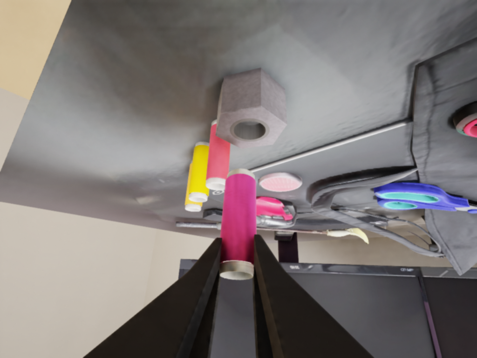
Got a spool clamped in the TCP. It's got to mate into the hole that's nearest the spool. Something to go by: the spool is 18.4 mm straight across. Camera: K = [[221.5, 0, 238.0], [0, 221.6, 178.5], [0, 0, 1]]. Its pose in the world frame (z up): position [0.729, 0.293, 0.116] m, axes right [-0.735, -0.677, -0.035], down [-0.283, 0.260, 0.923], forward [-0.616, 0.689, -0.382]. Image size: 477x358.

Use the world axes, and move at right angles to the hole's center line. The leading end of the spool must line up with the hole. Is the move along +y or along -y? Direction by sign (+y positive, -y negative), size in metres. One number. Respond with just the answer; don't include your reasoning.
-0.004

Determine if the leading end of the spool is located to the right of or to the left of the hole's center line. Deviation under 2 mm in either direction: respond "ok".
left

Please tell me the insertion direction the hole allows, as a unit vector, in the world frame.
[0.00, 0.00, -1.00]

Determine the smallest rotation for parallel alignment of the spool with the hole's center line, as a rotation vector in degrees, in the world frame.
[-10, -10, 0]

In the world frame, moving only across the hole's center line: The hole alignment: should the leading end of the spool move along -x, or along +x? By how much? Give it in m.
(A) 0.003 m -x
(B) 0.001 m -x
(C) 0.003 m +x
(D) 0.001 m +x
A

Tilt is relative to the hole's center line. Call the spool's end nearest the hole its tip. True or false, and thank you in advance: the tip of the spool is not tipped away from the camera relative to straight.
False

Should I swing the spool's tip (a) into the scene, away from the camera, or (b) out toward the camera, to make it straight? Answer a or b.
b

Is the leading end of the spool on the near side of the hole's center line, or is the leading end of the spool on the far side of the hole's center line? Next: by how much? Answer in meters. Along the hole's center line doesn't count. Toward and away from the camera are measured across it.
far side, 0.001 m
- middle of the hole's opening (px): [249, 130]
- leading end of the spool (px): [240, 176]
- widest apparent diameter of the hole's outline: 32 px
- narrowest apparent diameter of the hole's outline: 19 px
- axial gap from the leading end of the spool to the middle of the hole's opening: 0.033 m
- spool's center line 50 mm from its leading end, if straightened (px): [238, 263]
